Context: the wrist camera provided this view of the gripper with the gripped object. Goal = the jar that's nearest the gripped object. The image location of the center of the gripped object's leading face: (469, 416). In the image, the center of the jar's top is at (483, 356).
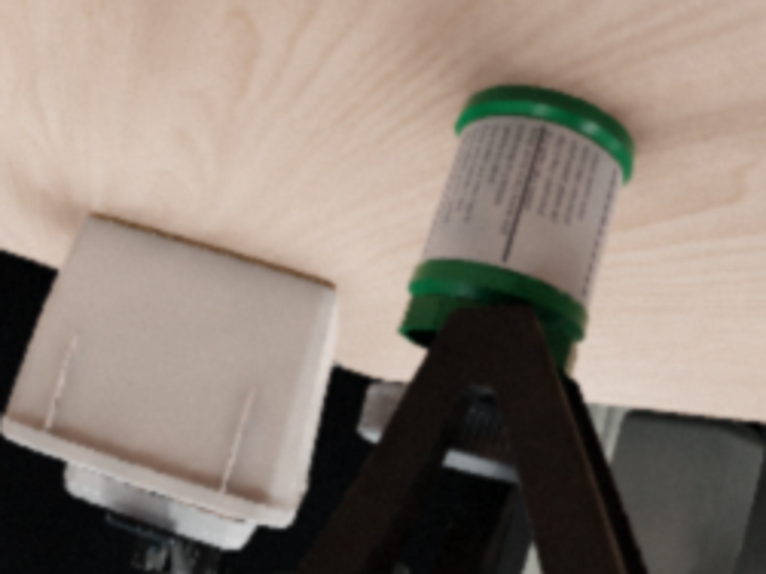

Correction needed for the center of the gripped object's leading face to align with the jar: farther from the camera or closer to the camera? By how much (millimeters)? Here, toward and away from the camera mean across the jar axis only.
Unclear from this view: probably between 14.0 mm closer and 2.0 mm farther. I'd look again from closer, or from another side.
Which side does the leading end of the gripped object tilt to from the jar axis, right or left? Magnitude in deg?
left, 1 degree
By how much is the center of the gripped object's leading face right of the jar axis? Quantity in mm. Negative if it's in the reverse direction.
0.5
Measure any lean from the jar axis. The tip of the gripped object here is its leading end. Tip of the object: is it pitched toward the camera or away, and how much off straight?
Away, 4°
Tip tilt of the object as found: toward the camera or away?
As found, the tip is tilted 4° away from the camera.
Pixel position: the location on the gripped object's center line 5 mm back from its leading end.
(462, 440)
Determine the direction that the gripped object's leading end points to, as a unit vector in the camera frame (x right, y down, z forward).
[0.26, -0.95, 0.17]
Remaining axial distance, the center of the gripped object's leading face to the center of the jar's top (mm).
11.9 mm
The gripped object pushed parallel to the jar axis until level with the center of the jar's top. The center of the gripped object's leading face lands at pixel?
(485, 359)
